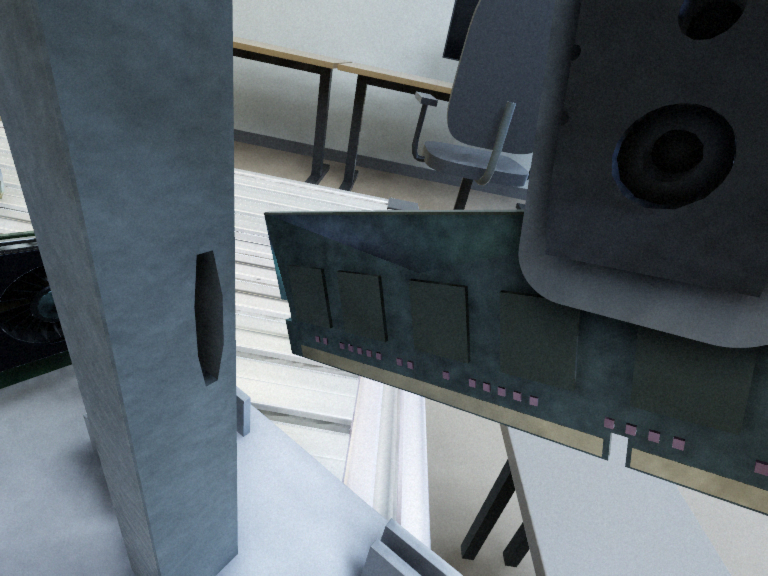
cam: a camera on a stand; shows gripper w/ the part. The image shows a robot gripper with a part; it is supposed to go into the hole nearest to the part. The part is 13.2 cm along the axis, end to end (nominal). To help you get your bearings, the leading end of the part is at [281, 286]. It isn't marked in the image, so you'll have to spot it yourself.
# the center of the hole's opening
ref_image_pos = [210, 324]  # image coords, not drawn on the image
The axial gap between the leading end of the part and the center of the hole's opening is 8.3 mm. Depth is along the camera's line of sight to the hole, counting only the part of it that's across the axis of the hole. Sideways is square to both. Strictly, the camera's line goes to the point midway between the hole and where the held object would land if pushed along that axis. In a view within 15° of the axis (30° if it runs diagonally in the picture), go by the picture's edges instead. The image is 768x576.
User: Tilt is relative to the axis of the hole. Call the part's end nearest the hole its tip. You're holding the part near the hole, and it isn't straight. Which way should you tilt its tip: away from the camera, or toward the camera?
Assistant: toward

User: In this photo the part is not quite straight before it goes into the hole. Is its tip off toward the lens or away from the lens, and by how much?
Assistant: Away from the lens, 18°

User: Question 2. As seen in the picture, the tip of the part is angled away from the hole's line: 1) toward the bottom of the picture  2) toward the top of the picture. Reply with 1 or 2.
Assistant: 1
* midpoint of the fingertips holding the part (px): [660, 225]
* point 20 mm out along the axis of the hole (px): [276, 374]
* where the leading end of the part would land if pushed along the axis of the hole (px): [254, 269]
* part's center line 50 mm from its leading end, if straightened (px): [507, 425]
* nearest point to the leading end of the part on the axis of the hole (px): [235, 343]
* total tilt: 21 deg
